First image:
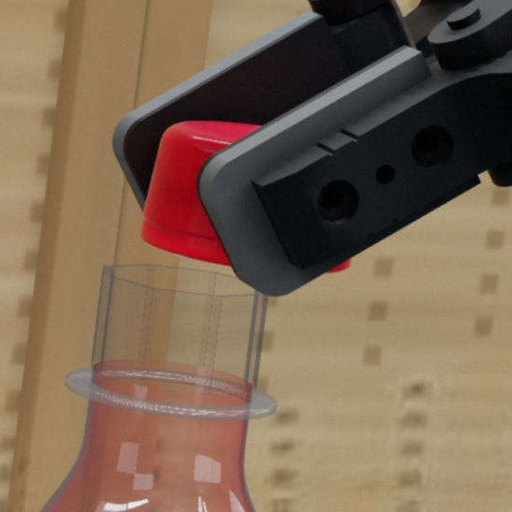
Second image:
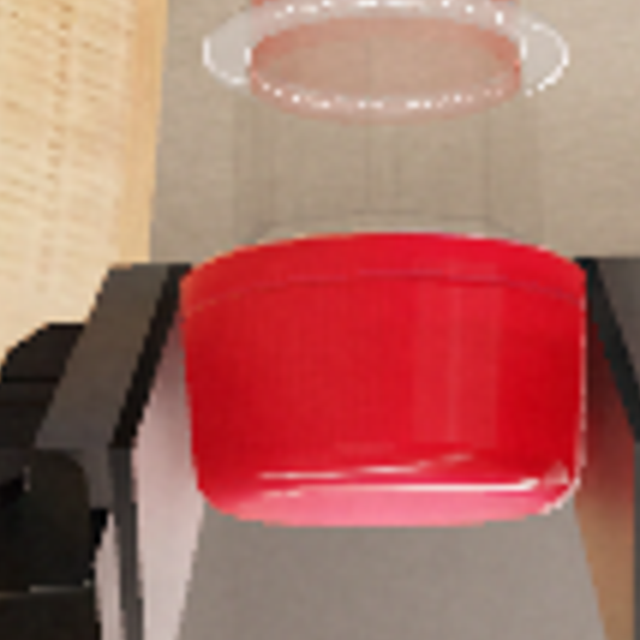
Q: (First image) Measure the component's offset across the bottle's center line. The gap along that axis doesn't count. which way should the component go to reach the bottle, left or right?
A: left
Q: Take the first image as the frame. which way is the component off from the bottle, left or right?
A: right
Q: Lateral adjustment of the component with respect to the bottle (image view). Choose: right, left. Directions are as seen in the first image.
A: Left
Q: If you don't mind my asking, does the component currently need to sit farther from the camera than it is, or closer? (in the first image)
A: closer
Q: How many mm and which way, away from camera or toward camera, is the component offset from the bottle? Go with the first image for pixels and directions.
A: 3.6 mm away from the camera.
